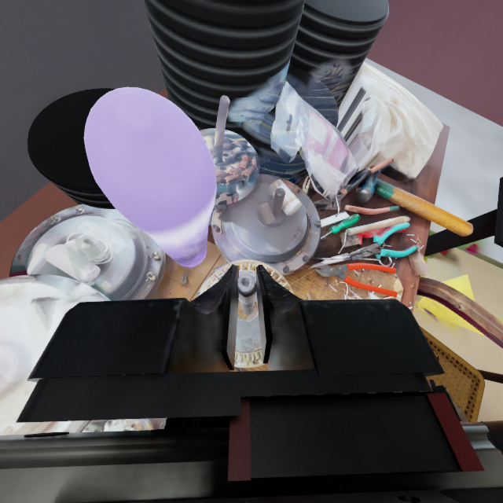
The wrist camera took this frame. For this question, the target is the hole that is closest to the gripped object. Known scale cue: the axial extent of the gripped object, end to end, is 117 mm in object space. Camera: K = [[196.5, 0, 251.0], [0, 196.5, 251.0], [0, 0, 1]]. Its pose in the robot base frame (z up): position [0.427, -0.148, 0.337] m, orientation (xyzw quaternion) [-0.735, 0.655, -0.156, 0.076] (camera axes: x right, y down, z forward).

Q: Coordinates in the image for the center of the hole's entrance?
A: (247, 309)
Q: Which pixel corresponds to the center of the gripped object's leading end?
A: (248, 308)
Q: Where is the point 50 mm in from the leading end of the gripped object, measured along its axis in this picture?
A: (247, 300)
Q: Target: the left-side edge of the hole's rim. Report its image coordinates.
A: (236, 309)
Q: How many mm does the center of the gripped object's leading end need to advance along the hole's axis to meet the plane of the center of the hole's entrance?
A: Unclear when looking along the axis: about 0 to 9 mm. A look from the side would help.
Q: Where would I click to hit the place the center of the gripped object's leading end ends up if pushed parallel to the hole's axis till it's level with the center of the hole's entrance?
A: (247, 308)
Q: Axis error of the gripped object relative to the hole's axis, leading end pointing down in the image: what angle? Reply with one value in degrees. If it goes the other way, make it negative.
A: 6
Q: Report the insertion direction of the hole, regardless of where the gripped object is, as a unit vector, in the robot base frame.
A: [0.00, 0.00, -1.00]
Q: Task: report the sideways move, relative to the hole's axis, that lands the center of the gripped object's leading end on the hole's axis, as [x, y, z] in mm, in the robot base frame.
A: [-0.3, 0.0, 0.0]
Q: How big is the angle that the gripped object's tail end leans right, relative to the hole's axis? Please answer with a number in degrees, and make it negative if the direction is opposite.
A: -7
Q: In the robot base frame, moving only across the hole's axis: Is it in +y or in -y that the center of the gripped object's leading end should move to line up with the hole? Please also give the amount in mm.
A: 0 mm
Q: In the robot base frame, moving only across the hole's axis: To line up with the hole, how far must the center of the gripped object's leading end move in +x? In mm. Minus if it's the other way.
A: 0
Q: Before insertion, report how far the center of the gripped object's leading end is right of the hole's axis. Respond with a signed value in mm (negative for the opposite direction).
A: 0
